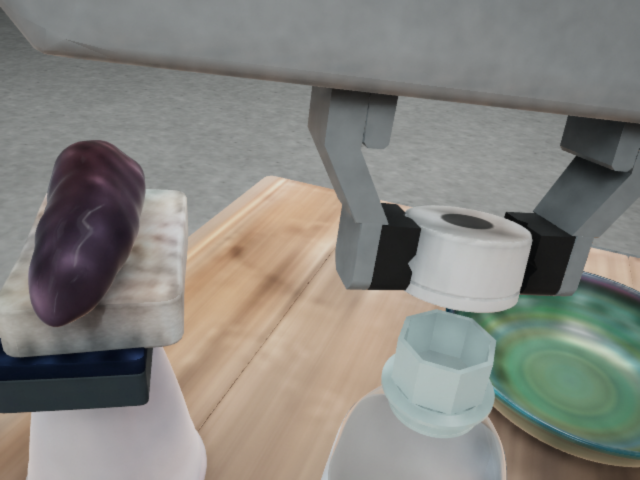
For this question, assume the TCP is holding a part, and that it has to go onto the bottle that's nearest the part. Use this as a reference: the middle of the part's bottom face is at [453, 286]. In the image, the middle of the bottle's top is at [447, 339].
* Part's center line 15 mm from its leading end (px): [465, 230]
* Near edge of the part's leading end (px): [447, 309]
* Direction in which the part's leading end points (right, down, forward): [-0.12, 0.95, 0.30]
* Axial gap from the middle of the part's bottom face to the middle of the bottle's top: 14.7 mm
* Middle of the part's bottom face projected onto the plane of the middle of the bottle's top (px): [443, 331]
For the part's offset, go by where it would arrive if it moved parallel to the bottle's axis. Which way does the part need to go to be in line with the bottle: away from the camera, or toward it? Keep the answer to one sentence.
It needs to go toward the camera.
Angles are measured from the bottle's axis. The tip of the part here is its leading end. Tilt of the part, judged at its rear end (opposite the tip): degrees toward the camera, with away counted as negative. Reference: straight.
-12°
